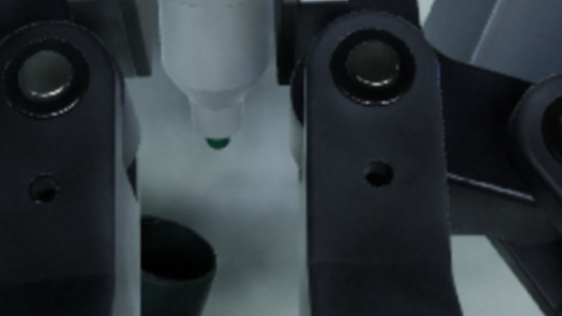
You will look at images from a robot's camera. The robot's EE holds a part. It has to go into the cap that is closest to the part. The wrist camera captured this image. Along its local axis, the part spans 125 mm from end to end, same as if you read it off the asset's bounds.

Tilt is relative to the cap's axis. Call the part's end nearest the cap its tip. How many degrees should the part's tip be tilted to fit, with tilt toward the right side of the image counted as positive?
-16°
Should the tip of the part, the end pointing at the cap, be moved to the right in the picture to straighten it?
No
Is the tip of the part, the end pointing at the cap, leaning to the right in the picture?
Yes
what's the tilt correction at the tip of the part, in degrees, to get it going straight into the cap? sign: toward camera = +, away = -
+16°
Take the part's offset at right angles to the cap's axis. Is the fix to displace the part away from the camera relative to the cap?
No
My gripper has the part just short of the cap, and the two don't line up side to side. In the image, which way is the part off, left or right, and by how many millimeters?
Right, 2.4 mm
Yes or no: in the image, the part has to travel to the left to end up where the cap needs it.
Yes
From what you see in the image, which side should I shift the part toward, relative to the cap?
The left
